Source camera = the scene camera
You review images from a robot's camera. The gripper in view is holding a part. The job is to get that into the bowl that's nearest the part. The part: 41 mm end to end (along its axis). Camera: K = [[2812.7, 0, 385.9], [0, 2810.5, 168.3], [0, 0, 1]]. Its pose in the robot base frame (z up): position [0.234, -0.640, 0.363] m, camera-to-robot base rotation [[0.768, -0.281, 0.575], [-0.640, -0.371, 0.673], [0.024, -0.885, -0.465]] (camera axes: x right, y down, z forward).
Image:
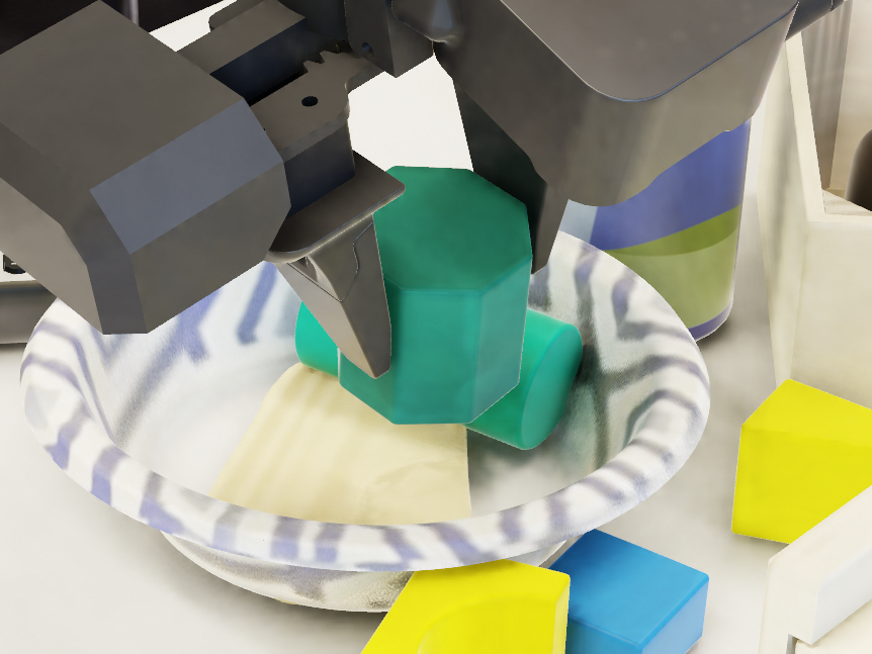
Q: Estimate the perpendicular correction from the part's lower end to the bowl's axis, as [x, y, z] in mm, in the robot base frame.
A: [1.7, 21.0, 0.0]
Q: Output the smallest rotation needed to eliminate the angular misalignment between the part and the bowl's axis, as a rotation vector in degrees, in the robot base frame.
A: [-12, 10, 0]
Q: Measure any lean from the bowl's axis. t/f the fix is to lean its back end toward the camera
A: false
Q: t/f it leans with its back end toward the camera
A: true
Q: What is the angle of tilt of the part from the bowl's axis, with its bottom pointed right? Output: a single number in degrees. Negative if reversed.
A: -0.5
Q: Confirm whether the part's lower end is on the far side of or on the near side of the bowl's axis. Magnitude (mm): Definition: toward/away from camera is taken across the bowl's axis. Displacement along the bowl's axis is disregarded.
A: Near side, 17.1 mm
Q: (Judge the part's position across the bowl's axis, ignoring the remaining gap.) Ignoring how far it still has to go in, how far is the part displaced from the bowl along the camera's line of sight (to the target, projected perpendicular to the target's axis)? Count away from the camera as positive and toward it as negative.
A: -17.1 mm
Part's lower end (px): [427, 359]
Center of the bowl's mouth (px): [370, 352]
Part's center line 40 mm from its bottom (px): [434, 227]
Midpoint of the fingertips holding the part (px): [449, 307]
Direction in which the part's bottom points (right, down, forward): [-0.03, 0.72, 0.69]
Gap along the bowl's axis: 9.2 mm
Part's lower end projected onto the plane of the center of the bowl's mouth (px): [425, 395]
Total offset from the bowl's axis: 21.1 mm
